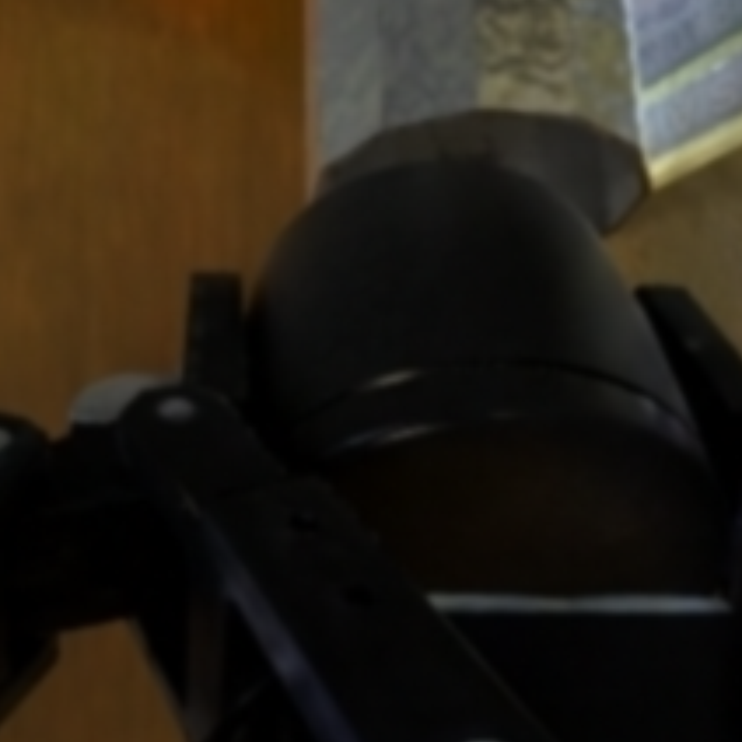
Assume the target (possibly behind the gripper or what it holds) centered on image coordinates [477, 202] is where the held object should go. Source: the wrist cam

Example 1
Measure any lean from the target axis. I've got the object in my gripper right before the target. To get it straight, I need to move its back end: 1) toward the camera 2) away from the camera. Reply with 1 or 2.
2
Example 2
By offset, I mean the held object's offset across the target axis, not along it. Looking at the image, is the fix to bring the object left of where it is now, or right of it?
The fix is to bring it right.
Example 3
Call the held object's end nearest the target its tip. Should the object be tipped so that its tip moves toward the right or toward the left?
Its tip should move toward the right.
